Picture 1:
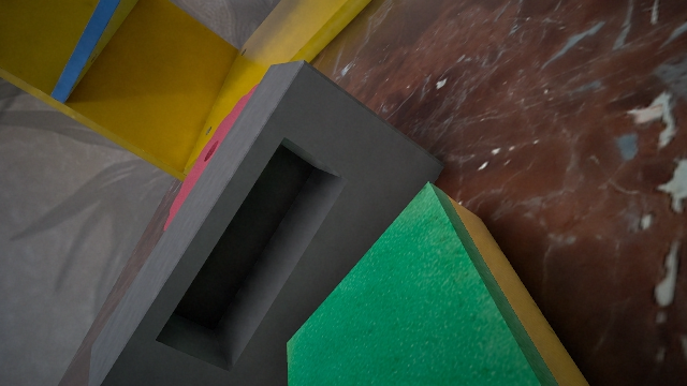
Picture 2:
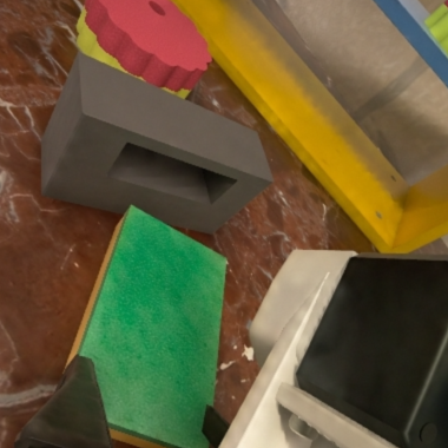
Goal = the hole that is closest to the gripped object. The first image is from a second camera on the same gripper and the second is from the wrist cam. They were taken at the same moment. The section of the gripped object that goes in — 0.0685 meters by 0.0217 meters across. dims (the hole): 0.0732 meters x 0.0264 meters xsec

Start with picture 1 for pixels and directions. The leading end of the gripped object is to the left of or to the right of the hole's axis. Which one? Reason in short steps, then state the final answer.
Leading end at [380, 281], hole at [256, 256]
Gap along the axis ≈ 21.2 mm
Pushed straight in, it lands at [353, 262]
Its miss has a component of 97.9 px to the right
Scale that way ≈ 2.94 px/mm
Offset = 97.9 / 2.94 = 33.3 mm
Answer: right
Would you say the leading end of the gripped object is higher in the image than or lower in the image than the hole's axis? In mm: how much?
lower, 5.7 mm
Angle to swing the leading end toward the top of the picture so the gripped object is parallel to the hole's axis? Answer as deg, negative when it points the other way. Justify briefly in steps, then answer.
Leading end at [380, 281]
30 mm back along its center line: [401, 351]
If it were straight, that would be at [430, 318]
The difference has a component of 32.4 px toward the bottom of the picture
At about 3.66 px/mm, that's 32.4 / 3.66 = 8.9 mm
Its back end leans asin(8.9 / 30) = 17° that way, so its leading end points toward the top of the picture
Answer: -17
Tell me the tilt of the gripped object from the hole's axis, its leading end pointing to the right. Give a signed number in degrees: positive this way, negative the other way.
13
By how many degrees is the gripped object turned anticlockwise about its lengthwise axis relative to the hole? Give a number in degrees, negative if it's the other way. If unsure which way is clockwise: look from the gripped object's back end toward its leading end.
1
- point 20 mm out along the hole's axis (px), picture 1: [271, 275]
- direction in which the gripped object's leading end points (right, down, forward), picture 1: [-0.12, -0.46, 0.88]
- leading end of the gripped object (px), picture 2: [172, 241]
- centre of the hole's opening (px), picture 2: [174, 178]
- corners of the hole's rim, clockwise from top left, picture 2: [127, 141], [238, 179], [211, 205], [104, 175]
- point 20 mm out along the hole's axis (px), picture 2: [180, 207]
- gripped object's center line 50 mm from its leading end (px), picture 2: [157, 309]
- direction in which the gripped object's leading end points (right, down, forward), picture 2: [0.16, -0.77, 0.62]
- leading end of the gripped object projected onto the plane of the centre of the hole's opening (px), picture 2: [167, 213]
